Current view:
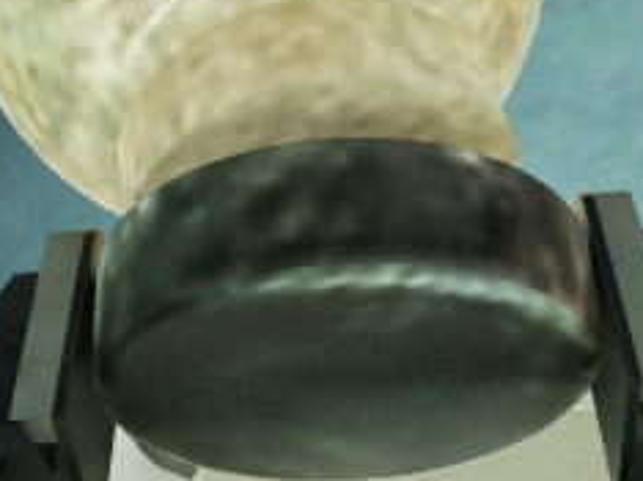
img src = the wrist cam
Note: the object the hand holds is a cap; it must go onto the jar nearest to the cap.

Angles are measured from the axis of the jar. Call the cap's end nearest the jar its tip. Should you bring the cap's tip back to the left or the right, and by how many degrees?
The left, 11.4°
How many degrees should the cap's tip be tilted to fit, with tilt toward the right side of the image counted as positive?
-11.4°
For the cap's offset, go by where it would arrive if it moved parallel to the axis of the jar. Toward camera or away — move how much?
2.1 mm toward the camera.
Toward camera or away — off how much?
2.1 mm away from the camera.
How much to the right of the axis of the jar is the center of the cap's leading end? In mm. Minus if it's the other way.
-0.5
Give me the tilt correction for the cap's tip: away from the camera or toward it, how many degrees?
Away from the camera, 3.1°
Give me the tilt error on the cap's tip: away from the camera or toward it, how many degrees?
Toward the camera, 3.1°
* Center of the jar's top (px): [327, 210]
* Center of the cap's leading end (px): [343, 279]
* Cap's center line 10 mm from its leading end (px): [347, 346]
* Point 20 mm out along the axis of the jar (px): [363, 332]
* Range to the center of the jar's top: 18.9 cm
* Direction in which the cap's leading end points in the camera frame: [-0.06, -0.85, 0.53]
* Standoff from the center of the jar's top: 10.0 mm
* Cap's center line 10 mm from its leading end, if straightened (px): [361, 341]
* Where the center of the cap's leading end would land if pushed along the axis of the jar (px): [326, 219]
